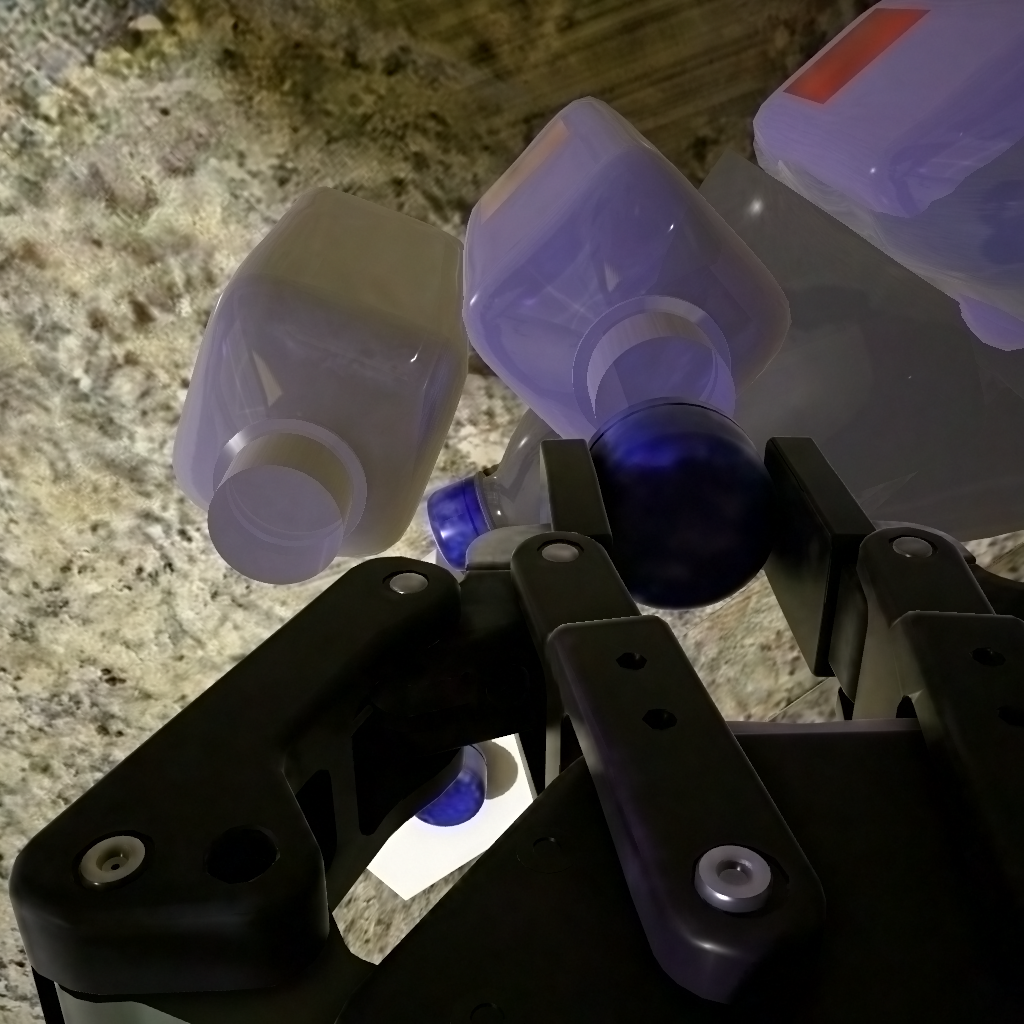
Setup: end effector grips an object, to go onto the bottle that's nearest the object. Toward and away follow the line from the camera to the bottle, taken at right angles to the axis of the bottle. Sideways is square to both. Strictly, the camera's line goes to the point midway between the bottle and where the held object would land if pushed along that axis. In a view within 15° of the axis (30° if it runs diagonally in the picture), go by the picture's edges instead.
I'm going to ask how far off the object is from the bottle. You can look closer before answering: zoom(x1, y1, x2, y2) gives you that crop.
zoom(450, 220, 860, 630)
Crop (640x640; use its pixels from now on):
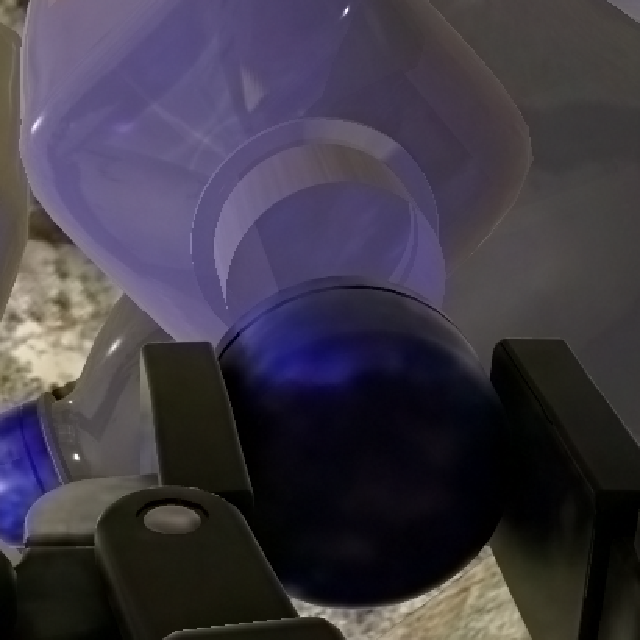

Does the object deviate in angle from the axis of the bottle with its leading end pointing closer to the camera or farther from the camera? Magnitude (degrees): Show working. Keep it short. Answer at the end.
If it were straight, the object would be seen about 27° from end-on
It's seen about 26° from end-on
Its back end leans 27 - 26 = 1° closer to the camera, so its leading end points farther from the camera
Final answer: 1° farther

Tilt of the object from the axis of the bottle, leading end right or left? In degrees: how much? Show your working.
Leading end at (337, 410)
10 mm back along its center line: (352, 450)
If it were straight, that would be at (353, 451)
The difference has a component of 0.3 px left
At about 9.92 px/mm, that's 0.3 / 9.92 = 0.0 mm
Its back end leans asin(0.0 / 10) = 0° that way
Final answer: 0°

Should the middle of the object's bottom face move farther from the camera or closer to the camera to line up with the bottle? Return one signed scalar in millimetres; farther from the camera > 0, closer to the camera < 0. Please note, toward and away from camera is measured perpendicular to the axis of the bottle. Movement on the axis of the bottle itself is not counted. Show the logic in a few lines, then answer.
Leading end at (337, 410), bottle at (335, 288)
Gap along the axis ≈ 22.1 mm
Pushed straight on, it lands at (307, 332)
Its miss has a component of 29.2 px farther from the camera
Scale that way ≈ 7.73 px/mm
Offset = 29.2 / 7.73 = 3.8 mm
Final answer: -3.8
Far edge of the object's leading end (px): (386, 524)
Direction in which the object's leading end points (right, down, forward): [-0.02, -0.43, 0.90]
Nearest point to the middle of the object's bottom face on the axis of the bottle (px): (369, 362)
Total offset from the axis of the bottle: 6.3 mm
